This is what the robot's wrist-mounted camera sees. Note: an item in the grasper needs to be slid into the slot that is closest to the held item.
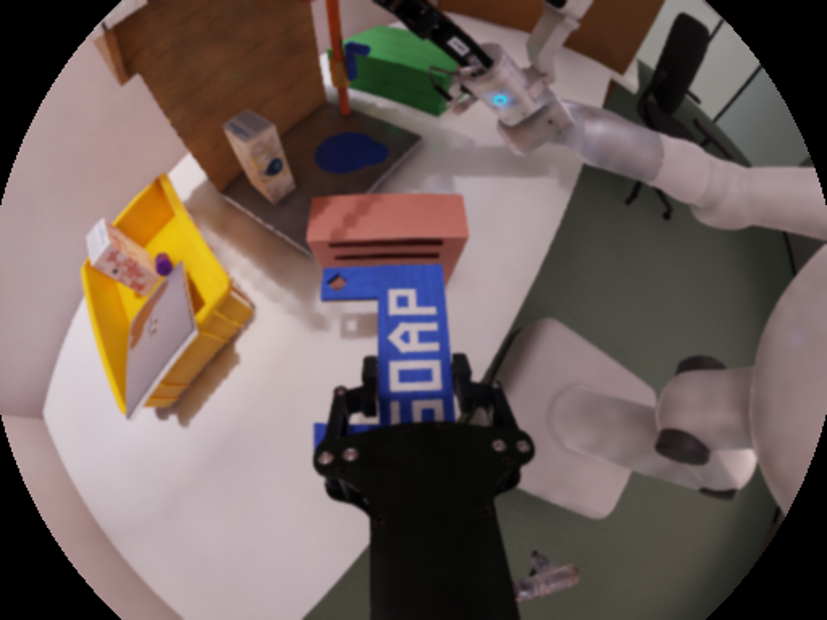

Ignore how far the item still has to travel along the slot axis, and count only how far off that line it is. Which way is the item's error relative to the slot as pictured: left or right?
Left
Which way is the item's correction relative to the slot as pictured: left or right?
Right
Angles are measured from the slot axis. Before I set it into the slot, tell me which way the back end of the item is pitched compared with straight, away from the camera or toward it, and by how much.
Toward the camera by 7°
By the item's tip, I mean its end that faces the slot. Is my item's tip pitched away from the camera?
Yes.
